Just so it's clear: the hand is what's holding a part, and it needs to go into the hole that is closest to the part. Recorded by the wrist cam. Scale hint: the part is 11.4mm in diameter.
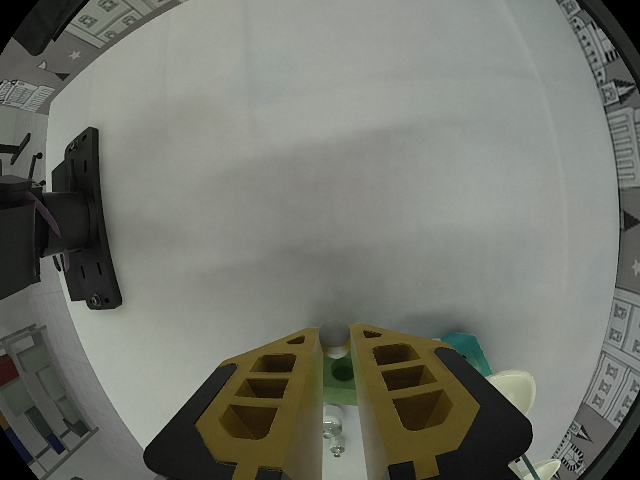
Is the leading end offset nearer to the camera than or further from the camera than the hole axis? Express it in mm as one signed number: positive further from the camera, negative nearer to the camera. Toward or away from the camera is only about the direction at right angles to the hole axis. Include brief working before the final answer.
Leading end at [337, 354], hole at [344, 369]
Gap along the axis ≈ 25.7 mm
Pushed straight in, it lands at [337, 376]
Its miss has a component of 7.1 px nearer to the camera
Scale that way ≈ 1.8 px/mm
Offset = 7.1 / 1.8 = 3.9 mm
Final answer: -3.9
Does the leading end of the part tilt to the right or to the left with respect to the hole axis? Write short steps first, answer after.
Leading end at [337, 354]
10 mm back along its center line: [335, 343]
If it were straight, that would be at [337, 342]
The difference has a component of 1.2 px to the left
At about 2.67 px/mm, that's 1.2 / 2.67 = 0.4 mm
Its back end leans asin(0.4 / 10) = 2° that way, so its leading end points to the right
Final answer: right
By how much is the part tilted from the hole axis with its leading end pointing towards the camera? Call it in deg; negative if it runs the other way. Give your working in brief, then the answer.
If it were straight, the part would be seen about 26° from end-on
It's seen about 24° from end-on
Its back end leans 26 - 24 = 2° nearer to the camera, so its leading end points further from the camera
Final answer: -2
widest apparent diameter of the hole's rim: 27 px
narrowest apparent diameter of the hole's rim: 24 px
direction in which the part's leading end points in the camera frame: [0.11, 0.76, 0.64]
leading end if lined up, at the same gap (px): [345, 345]
